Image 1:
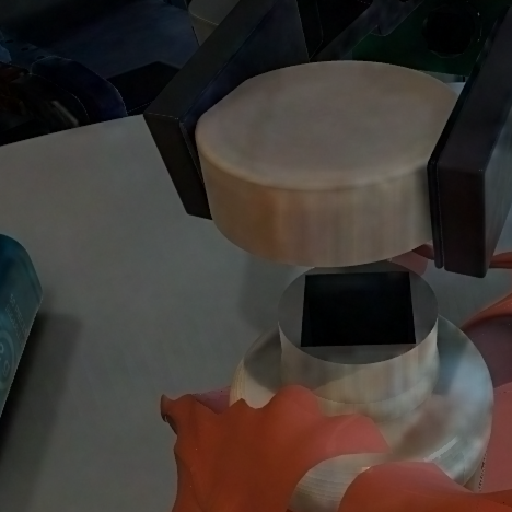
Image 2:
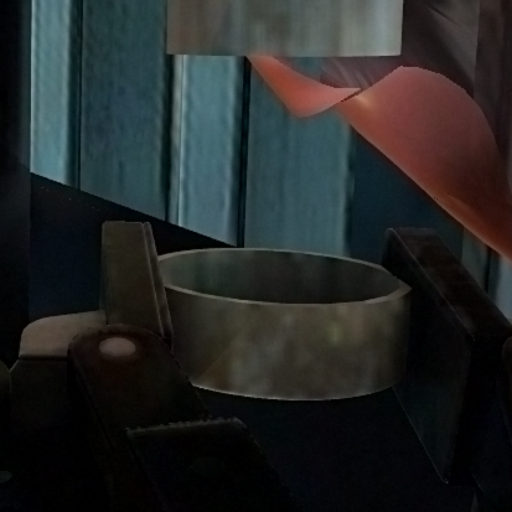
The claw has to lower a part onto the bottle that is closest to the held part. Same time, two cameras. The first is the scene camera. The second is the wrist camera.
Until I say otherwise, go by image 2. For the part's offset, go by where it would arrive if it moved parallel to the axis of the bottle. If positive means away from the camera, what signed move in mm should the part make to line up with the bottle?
-10 mm
